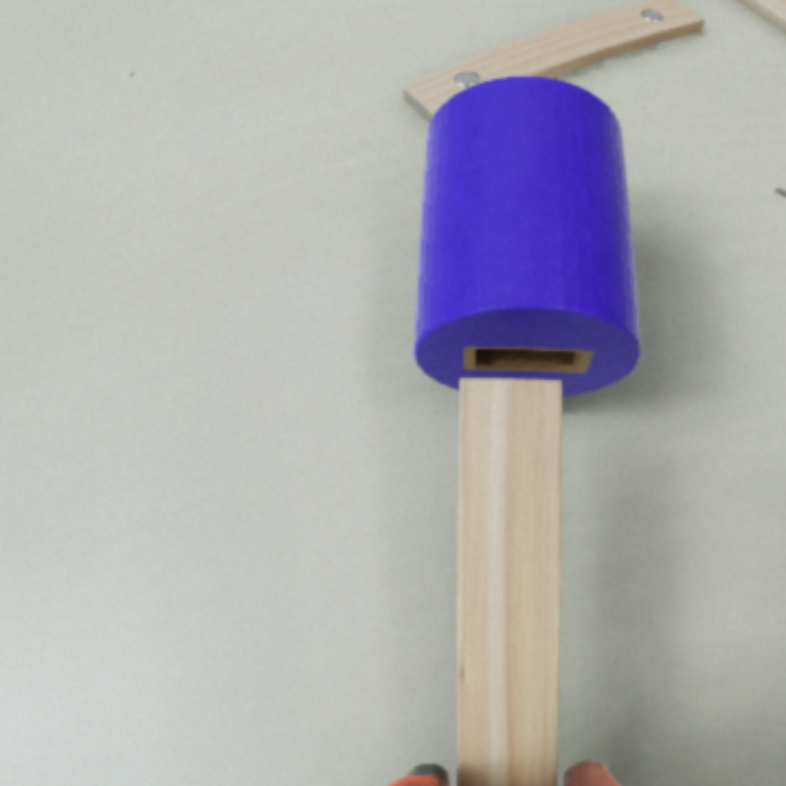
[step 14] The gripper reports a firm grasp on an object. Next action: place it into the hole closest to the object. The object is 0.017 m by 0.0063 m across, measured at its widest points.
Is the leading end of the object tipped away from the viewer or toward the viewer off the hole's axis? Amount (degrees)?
6° toward
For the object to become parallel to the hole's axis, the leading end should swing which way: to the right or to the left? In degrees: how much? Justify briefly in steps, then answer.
Leading end at x=510, y=382
50 mm back along its center line: x=508, y=674
If it were straight, that would be at x=510, y=676
The difference has a component of 2.8 px to the left
At about 6.05 px/mm, that's 2.8 / 6.05 = 0.5 mm
Its back end leans asin(0.5 / 50) = 1° that way, so its leading end points to the right
Answer: 1° left
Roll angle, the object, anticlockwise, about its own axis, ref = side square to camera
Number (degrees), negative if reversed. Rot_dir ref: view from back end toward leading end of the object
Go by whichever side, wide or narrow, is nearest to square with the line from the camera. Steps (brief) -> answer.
Across its leading end, its midline runs from x=460, y=382 to x=560, y=383
Square to the camera, that would run from x=460, y=382 to x=560, y=383
So it's rolled about 0°
Answer: 0
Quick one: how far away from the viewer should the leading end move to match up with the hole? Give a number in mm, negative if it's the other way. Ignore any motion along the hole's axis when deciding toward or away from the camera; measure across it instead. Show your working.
Leading end at x=510, y=382, hole at x=527, y=359
Gap along the axis ≈ 9.0 mm
Pushed straight in, it lands at x=510, y=336
Its miss has a component of 23.2 px toward the viewer
Scale that way ≈ 2.3 px/mm
Offset = 23.2 / 2.3 = 10.1 mm
Answer: 10.1
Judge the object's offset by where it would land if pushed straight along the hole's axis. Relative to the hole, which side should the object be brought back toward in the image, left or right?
Right
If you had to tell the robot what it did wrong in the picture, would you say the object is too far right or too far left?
I'd say it's too far left.
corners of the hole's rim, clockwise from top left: x=475, y=348, x=582, y=352, x=575, y=370, x=474, y=367
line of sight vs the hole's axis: 65°
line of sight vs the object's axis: 73°
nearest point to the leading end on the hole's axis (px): x=527, y=403
